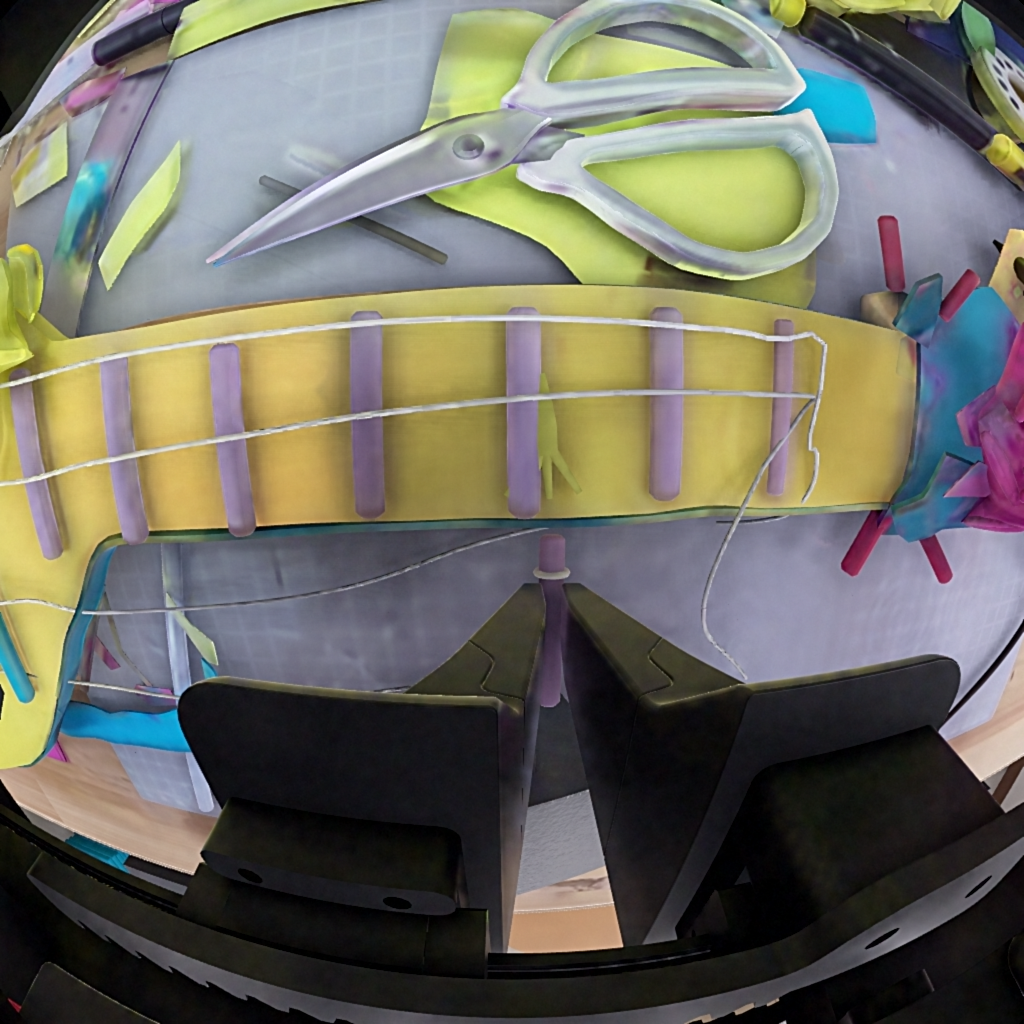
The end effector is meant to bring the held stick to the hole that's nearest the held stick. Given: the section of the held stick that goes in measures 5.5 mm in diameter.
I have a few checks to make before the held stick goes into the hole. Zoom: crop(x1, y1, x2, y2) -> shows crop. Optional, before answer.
crop(440, 580, 670, 810)
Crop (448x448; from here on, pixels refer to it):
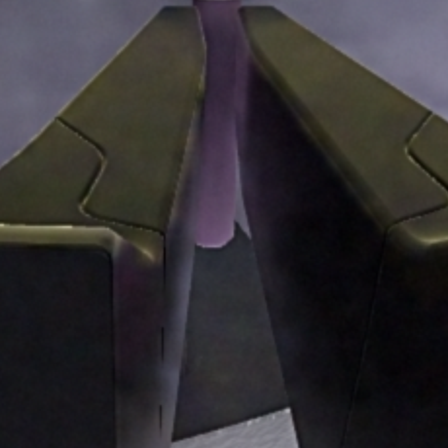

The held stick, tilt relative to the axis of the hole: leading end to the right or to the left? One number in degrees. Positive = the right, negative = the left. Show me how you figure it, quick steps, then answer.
Leading end at (210, 239)
30 mm back along its center line: (217, 2)
If it were straight, that would be at (221, 14)
The difference has a component of 4.1 px to the left
At about 9.18 px/mm, that's 4.1 / 9.18 = 0.4 mm
Its back end leans asin(0.4 / 30) = 1° that way, so its leading end points to the right
=> 1

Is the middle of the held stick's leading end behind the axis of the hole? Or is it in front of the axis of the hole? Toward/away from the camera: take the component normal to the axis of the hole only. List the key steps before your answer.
Leading end at (210, 239), hole at (168, 356)
Gap along the axis ≈ 17.8 mm
Pushed straight in, it lands at (204, 344)
Its miss has a component of 12.7 px away from the viewer
Scale that way ≈ 5.15 px/mm
Offset = 12.7 / 5.15 = 2.5 mm
=> behind

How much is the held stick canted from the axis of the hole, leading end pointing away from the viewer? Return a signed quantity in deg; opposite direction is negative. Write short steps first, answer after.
Leading end at (210, 239)
30 mm back along its center line: (217, 2)
If it were straight, that would be at (221, 14)
The difference has a component of 14.6 px away from the viewer
At about 3.64 px/mm, that's 14.6 / 3.64 = 4.0 mm
Its back end leans asin(4.0 / 30) = 8° that way, so its leading end points toward the viewer
=> -8

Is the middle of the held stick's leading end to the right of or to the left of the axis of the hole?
right
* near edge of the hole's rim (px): (167, 379)
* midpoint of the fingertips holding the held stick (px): (207, 50)
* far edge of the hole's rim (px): (170, 334)
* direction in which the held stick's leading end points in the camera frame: [0.00, 0.99, 0.13]
